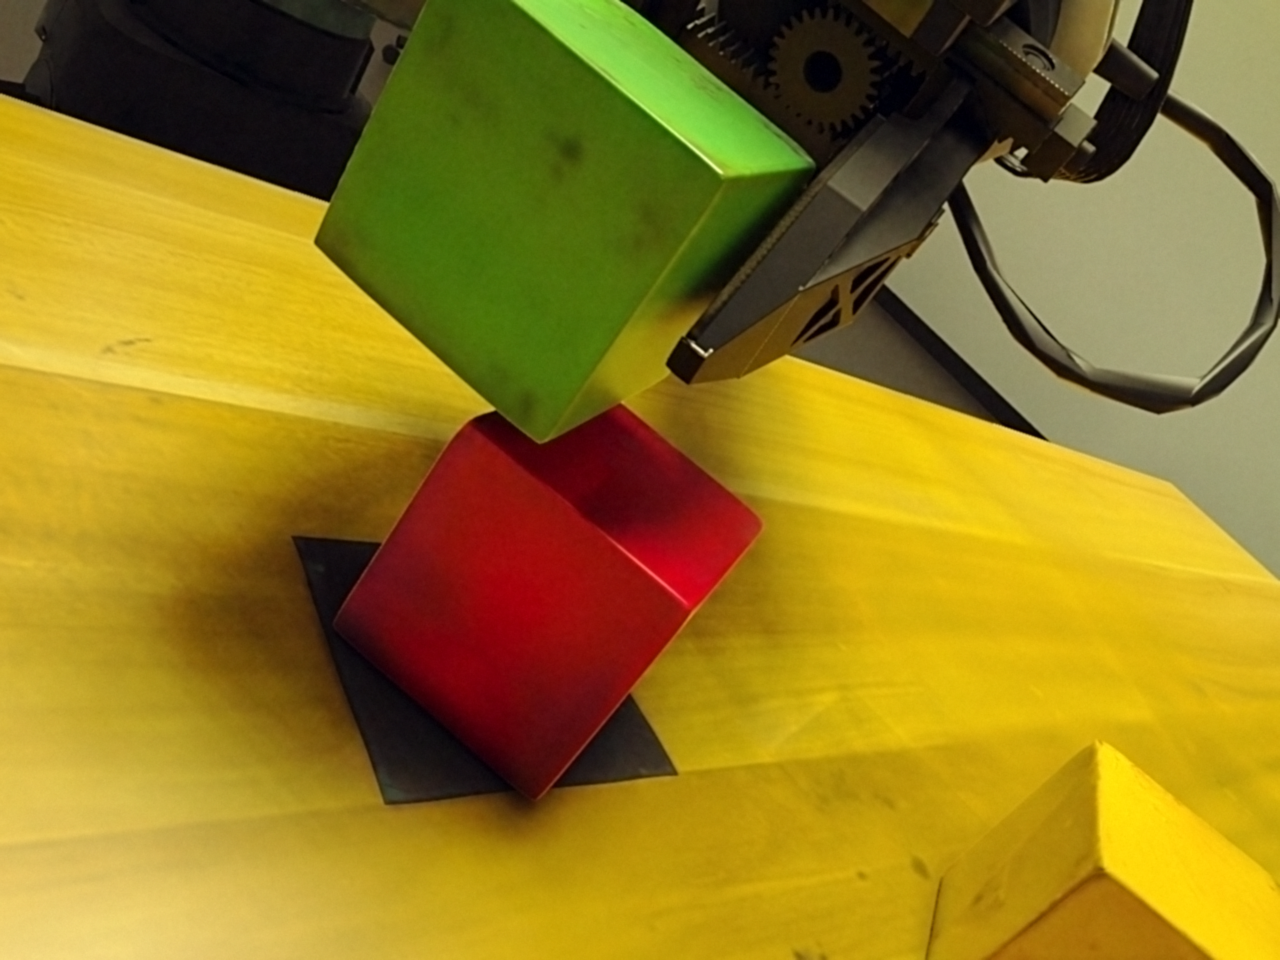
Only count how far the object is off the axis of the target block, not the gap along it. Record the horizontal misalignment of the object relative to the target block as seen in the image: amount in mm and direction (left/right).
26.8 mm left
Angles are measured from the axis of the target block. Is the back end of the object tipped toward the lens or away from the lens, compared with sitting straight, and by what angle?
Toward the lens, 4°
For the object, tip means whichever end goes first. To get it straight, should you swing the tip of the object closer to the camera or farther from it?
closer
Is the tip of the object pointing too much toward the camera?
No
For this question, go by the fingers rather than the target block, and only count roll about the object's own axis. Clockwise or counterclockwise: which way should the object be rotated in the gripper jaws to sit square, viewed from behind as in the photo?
Counterclockwise
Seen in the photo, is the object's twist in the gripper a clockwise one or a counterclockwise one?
It's a clockwise twist.
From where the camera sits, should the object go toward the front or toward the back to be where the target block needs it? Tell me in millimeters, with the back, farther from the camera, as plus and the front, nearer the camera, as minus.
-1.4 mm
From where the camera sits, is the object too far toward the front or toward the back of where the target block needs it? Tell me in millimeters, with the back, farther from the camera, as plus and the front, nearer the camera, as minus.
+1.4 mm
